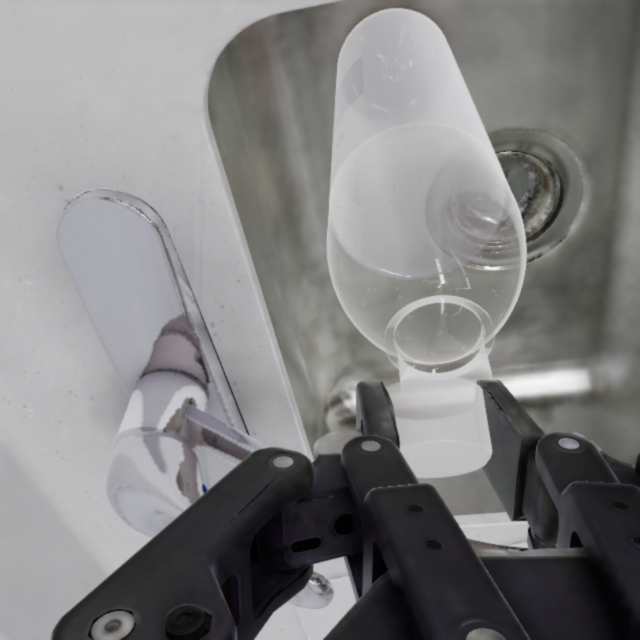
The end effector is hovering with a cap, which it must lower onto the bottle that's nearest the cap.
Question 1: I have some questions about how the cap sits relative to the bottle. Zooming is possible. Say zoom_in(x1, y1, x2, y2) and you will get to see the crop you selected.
zoom_in(300, 250, 560, 510)
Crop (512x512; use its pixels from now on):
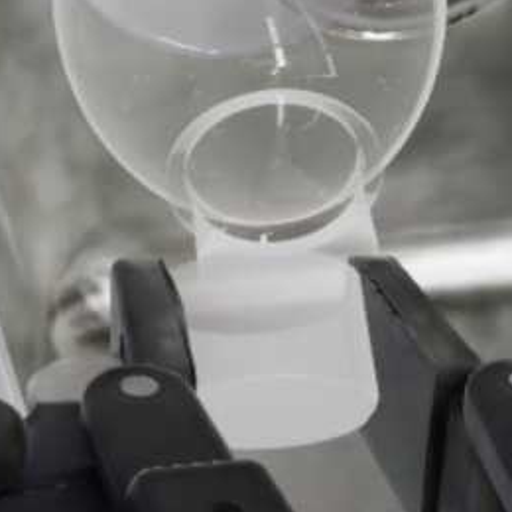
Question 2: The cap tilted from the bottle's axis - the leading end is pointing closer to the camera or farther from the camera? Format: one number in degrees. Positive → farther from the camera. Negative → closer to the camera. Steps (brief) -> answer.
If it were straight, the cap would be seen about 47° from end-on
It's seen about 66° from end-on
Its rear end leans 66 - 47 = 19° farther from the camera, so its leading end points closer to the camera
So: -19
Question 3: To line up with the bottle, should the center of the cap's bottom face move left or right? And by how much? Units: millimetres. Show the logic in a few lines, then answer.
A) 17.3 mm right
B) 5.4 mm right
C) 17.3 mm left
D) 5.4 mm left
Leading end at (254, 294), bottle at (274, 182)
Gap along the axis ≈ 22.7 mm
Pushed straight on, it lands at (239, 186)
Its miss has a component of 35.1 px left
Scale that way ≈ 6.56 px/mm
Offset = 35.1 / 6.56 = 5.4 mm
So: B
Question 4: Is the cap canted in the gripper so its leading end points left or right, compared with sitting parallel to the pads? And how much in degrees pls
0°
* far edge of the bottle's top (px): (284, 258)
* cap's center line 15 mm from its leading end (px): (265, 397)
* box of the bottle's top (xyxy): [166, 97, 383, 258]
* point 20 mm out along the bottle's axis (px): (290, 276)
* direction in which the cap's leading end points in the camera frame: [-0.01, -0.85, 0.52]
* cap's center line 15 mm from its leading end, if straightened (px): (265, 378)
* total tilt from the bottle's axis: 19°
